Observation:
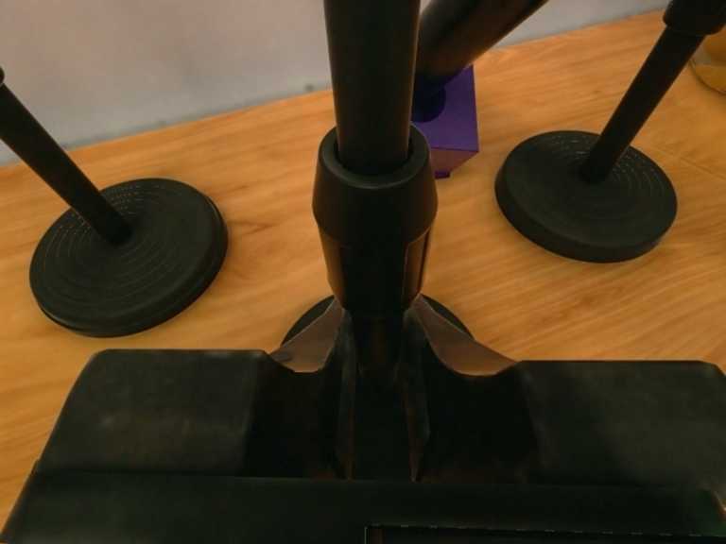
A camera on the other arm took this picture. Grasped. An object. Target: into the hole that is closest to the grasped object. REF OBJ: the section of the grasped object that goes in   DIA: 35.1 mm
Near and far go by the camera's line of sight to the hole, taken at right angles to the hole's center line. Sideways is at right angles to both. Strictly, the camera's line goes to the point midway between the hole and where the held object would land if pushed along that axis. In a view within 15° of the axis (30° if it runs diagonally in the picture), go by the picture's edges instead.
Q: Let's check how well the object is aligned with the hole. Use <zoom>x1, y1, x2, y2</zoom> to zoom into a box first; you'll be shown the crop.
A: <zoom>280, 0, 480, 200</zoom>
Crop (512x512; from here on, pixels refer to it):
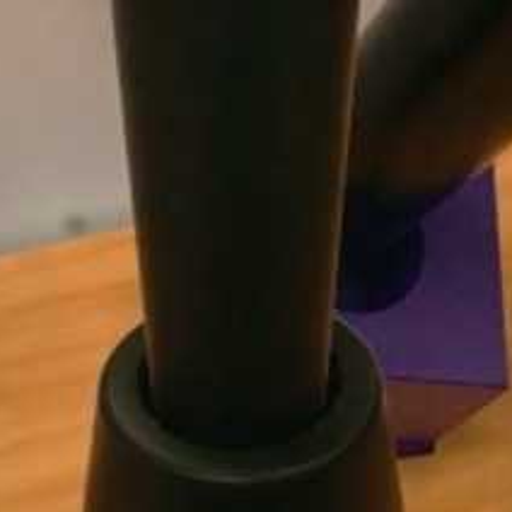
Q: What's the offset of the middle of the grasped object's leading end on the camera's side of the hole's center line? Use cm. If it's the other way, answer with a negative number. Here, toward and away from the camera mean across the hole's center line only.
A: -0.5
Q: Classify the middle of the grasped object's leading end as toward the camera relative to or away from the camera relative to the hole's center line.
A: Away
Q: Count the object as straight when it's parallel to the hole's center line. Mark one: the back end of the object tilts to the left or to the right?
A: right
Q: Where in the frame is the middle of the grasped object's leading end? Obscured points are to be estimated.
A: [349, 176]
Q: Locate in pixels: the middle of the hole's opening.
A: [350, 234]
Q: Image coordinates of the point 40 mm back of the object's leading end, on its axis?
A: [455, 67]
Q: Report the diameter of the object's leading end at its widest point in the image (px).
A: 163 px
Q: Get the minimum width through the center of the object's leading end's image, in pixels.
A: 127 px
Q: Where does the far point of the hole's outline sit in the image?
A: [390, 177]
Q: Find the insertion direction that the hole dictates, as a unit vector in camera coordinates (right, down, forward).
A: [-0.27, 0.09, 0.96]
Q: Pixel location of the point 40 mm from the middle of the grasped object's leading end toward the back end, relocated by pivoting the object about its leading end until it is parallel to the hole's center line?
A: [438, 43]
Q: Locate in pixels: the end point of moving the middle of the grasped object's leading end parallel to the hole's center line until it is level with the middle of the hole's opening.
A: [334, 199]
